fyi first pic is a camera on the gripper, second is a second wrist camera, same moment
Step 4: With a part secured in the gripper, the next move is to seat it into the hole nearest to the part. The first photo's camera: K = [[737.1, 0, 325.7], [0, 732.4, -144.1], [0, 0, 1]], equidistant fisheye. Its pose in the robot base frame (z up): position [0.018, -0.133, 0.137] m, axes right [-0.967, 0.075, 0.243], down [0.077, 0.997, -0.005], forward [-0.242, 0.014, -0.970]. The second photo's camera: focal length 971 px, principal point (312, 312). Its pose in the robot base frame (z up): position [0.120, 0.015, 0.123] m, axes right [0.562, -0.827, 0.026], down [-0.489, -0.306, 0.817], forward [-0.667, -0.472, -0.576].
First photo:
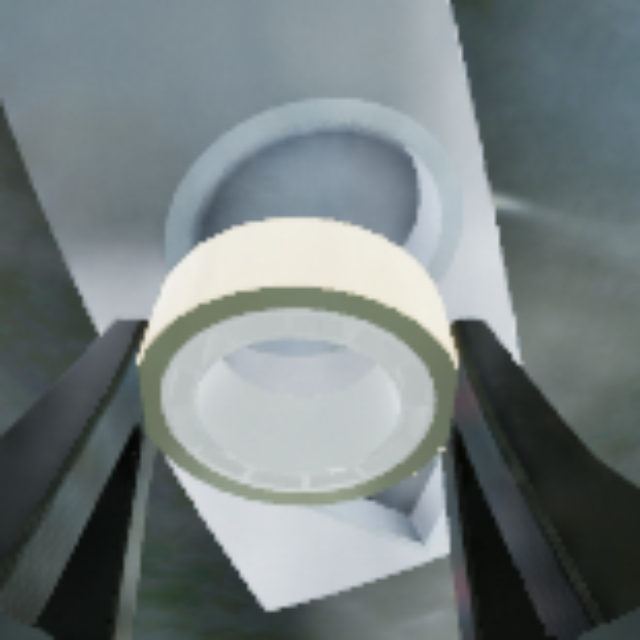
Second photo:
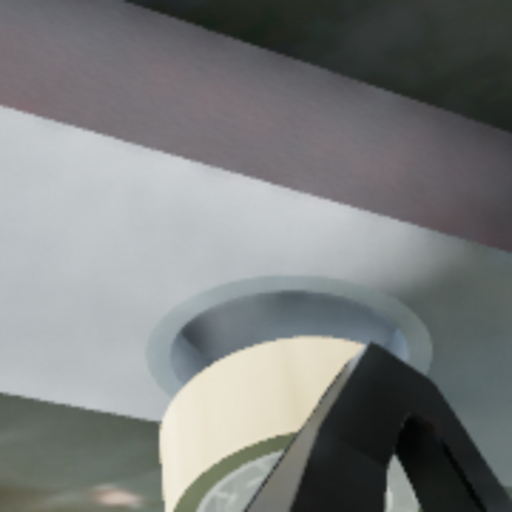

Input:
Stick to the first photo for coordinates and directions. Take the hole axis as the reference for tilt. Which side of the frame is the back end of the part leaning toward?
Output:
Left
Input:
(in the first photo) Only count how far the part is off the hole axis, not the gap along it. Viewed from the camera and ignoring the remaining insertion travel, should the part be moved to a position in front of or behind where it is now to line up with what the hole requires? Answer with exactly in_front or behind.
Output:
in_front
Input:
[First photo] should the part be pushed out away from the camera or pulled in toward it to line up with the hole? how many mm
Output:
pulled in toward the camera, 3 mm
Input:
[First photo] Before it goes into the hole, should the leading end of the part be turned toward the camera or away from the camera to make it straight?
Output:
toward
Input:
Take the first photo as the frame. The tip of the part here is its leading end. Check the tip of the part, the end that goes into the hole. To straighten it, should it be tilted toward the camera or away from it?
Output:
Toward the camera
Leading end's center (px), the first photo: (300, 335)
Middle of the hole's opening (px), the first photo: (321, 239)
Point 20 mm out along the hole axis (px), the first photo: (354, 302)
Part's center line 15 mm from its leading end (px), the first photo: (297, 400)
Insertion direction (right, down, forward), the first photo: [-0.24, 0.00, 0.97]
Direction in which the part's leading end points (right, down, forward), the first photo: [-0.01, 0.01, 1.00]
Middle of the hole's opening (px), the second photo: (289, 361)
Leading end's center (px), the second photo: (291, 427)
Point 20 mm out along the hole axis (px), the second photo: (291, 461)
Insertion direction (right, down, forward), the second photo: [-0.03, -0.82, 0.58]
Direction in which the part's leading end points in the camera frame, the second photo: [-0.17, -0.69, 0.70]
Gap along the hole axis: 19 mm
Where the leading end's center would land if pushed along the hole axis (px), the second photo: (289, 331)
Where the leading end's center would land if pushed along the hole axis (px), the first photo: (276, 272)
